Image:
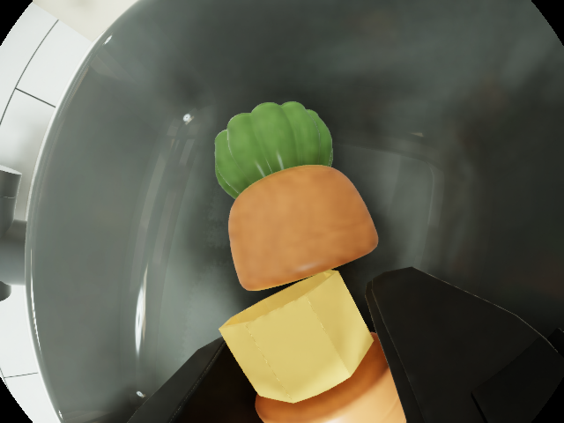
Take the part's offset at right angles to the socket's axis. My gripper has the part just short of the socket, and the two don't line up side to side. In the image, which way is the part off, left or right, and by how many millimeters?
Left, 9.9 mm

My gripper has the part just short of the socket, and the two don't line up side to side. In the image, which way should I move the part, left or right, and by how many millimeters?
Right, 9.9 mm

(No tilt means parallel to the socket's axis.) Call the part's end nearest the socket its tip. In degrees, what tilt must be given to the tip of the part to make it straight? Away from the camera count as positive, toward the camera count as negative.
+2°

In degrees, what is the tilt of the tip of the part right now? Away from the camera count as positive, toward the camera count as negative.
-2°

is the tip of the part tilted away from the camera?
no

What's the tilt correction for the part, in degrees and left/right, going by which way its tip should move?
10° right
